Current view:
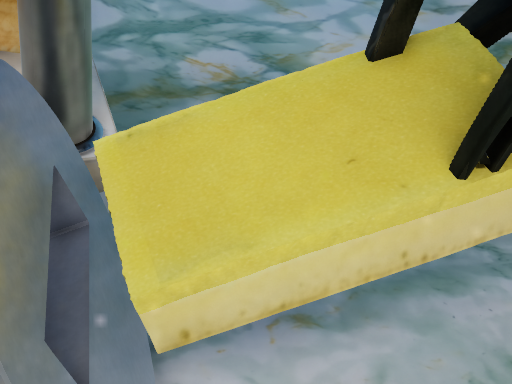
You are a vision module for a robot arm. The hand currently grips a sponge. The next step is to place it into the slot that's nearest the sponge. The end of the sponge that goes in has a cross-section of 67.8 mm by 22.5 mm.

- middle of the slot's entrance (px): (69, 272)
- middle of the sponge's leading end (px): (119, 240)
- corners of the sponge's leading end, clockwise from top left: (91, 140), (113, 196), (152, 357), (127, 299)
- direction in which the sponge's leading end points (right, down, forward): [-0.94, 0.32, -0.09]
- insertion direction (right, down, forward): [-0.94, 0.33, 0.09]
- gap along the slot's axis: 16.4 mm
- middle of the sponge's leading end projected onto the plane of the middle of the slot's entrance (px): (62, 260)

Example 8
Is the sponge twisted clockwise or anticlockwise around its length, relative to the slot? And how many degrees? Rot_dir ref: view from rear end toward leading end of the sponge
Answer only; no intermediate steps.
anticlockwise, 0.9°

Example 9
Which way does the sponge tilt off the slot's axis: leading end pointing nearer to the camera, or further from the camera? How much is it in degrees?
nearer, 10.0°

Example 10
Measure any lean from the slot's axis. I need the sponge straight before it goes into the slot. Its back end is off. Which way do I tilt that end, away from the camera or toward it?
Toward the camera.

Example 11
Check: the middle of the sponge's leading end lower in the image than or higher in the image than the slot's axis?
higher

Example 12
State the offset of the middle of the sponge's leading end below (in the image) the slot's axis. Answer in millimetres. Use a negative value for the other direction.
-3.7

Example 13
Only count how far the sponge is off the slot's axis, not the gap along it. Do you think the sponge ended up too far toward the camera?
Yes

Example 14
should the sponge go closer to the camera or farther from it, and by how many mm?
farther from the camera, 2.5 mm
